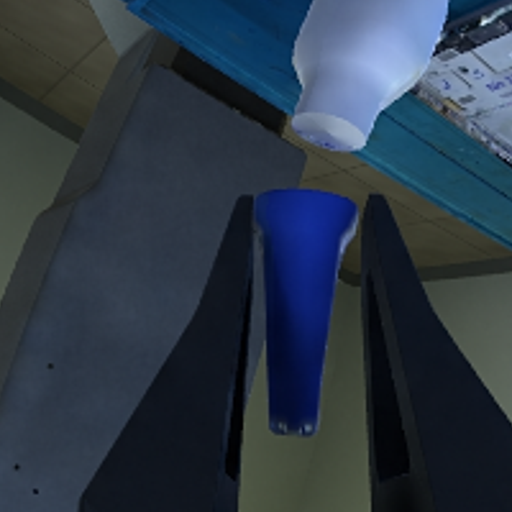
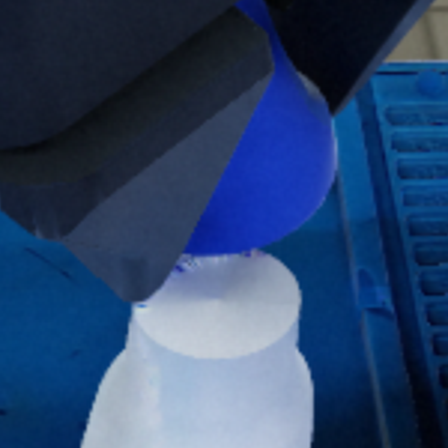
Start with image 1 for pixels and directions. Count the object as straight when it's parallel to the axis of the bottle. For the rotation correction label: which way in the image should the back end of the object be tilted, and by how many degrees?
Left, 11°

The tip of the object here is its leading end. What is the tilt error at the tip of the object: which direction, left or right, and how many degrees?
Left, 11°

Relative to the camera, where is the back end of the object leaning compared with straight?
Away from the camera

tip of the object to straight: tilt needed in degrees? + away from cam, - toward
+2°
